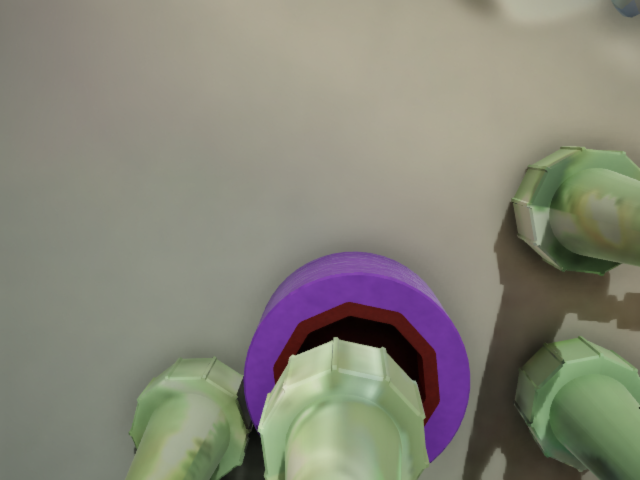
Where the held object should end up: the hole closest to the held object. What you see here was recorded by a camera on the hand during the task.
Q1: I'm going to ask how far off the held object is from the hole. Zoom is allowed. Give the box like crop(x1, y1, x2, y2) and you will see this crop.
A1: crop(180, 190, 470, 480)
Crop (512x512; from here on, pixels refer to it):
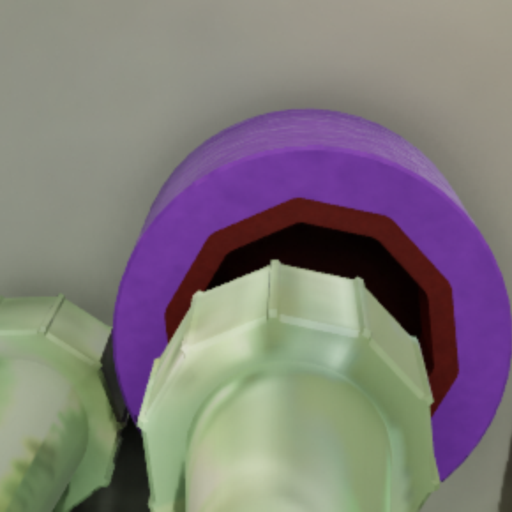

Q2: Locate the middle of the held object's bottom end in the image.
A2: [289, 389]

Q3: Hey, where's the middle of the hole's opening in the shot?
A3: [311, 343]

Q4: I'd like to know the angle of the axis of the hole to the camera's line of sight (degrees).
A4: 21

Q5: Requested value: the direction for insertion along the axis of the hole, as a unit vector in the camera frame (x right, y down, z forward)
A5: [0.02, -0.15, 0.99]

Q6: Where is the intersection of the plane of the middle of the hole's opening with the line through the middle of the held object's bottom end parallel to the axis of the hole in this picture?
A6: [287, 331]

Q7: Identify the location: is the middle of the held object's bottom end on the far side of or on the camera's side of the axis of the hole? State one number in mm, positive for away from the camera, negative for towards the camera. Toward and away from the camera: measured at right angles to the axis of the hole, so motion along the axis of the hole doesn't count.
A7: -1.7

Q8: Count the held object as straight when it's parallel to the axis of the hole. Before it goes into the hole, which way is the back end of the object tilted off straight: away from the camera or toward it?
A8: The back end is tilted 3° away from the camera.

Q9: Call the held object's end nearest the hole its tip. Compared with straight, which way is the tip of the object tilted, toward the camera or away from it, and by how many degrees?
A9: Toward the camera, 3°

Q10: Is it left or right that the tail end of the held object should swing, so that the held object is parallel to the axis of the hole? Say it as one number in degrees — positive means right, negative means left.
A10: 1

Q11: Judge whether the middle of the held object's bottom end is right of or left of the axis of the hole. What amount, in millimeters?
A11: 3.1 mm left

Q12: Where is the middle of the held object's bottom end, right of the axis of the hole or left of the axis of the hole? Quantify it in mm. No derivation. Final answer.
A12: 3.1 mm left

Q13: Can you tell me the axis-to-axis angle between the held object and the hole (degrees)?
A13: 3
